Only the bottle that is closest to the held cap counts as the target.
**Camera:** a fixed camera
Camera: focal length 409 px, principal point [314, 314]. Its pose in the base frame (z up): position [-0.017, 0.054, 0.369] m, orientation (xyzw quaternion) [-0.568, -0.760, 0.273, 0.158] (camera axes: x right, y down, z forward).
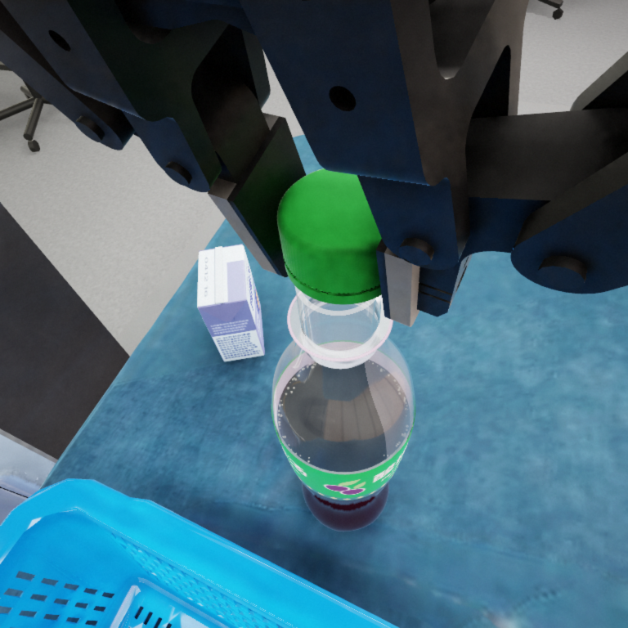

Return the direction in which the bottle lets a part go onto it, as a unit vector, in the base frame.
[0.00, 0.00, -1.00]
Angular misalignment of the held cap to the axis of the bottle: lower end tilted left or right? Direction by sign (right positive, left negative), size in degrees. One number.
1
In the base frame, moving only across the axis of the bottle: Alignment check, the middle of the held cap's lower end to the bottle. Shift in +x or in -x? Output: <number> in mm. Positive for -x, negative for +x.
2.1
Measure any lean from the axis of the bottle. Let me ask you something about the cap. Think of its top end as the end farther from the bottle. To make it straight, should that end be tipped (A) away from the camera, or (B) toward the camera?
A
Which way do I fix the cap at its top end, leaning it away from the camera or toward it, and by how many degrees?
Away from the camera, 2°
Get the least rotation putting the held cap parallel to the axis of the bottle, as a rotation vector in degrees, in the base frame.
[0, -2, 0]
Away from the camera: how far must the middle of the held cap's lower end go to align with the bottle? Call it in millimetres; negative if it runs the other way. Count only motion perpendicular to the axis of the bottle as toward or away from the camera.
2.8
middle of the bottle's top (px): [338, 280]
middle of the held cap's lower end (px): [344, 255]
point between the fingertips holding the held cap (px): [347, 255]
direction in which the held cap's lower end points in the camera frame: [0.09, 0.56, 0.82]
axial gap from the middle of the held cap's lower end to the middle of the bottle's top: 12.3 mm
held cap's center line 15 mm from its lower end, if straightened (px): [344, 208]
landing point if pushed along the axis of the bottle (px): [345, 287]
